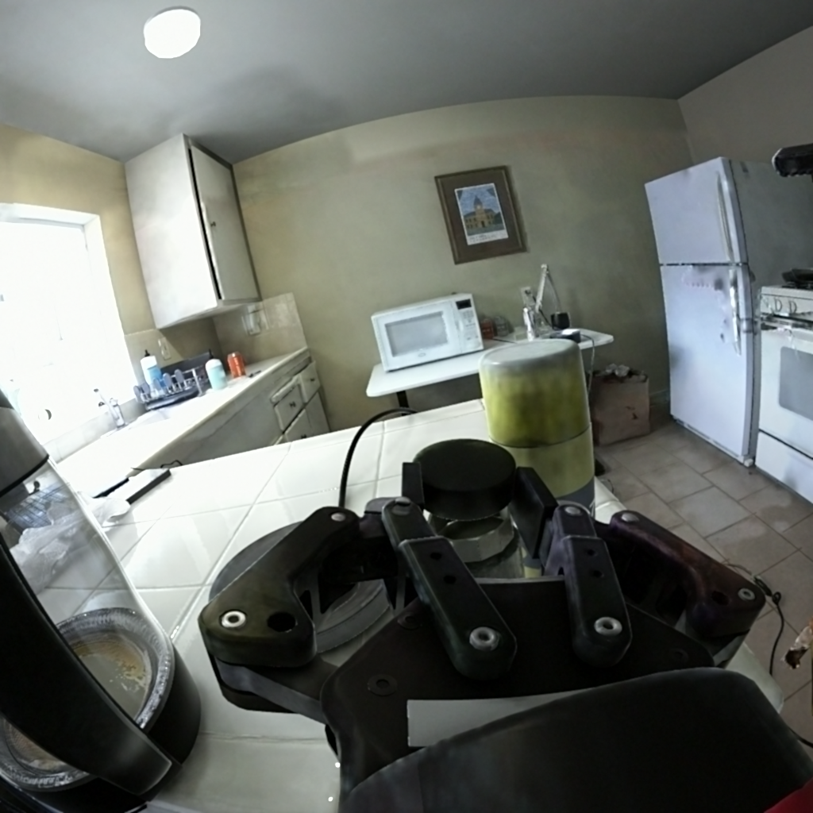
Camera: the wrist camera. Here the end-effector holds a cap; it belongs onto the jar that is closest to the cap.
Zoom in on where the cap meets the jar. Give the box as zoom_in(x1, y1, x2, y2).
zoom_in(400, 430, 570, 600)
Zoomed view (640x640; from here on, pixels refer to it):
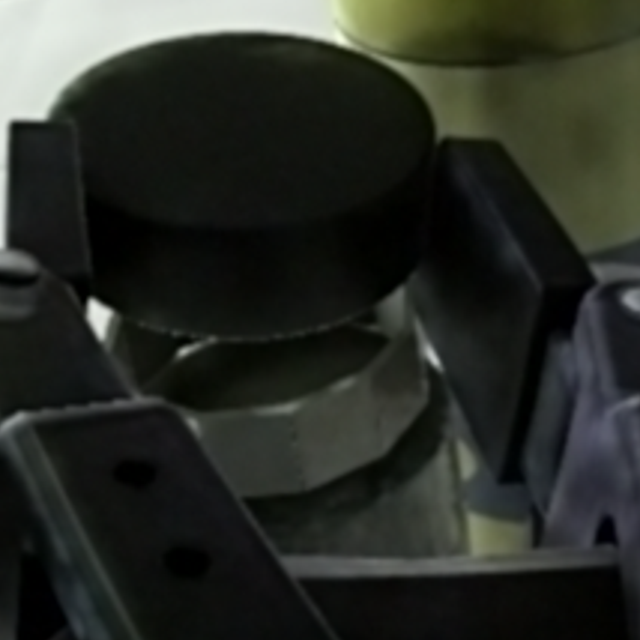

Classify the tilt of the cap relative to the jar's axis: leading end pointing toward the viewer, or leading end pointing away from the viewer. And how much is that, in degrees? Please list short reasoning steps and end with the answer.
Leading end at (238, 225)
10 mm back along its center line: (237, 152)
If it were straight, that would be at (223, 148)
The difference has a component of 4.6 px toward the viewer
At about 3.86 px/mm, that's 4.6 / 3.86 = 1.2 mm
Its top leans asin(1.2 / 10) = 7° that way, so its leading end points away from the viewer
Answer: away, 7 degrees

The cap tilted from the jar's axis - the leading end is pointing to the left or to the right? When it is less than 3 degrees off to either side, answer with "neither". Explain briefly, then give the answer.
Leading end at (238, 225)
10 mm back along its center line: (237, 152)
If it were straight, that would be at (223, 148)
The difference has a component of 13.7 px to the right
At about 8.9 px/mm, that's 13.7 / 8.9 = 1.5 mm
Its top leans asin(1.5 / 10) = 9° that way, so its leading end points to the left
Answer: left

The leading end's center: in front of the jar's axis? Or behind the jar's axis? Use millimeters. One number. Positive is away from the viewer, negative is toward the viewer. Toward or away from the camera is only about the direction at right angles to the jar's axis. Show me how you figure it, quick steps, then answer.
Leading end at (238, 225), jar at (258, 321)
Gap along the axis ≈ 12.1 mm
Pushed straight on, it lands at (256, 311)
Its miss has a component of 10.4 px away from the viewer
Scale that way ≈ 4.44 px/mm
Offset = 10.4 / 4.44 = 2.3 mm
Answer: +2.3
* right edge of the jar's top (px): (418, 286)
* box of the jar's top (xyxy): [99, 238, 416, 419]
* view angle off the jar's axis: 58 degrees
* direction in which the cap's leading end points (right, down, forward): [0.08, 0.92, 0.39]
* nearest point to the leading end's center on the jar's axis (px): (240, 234)
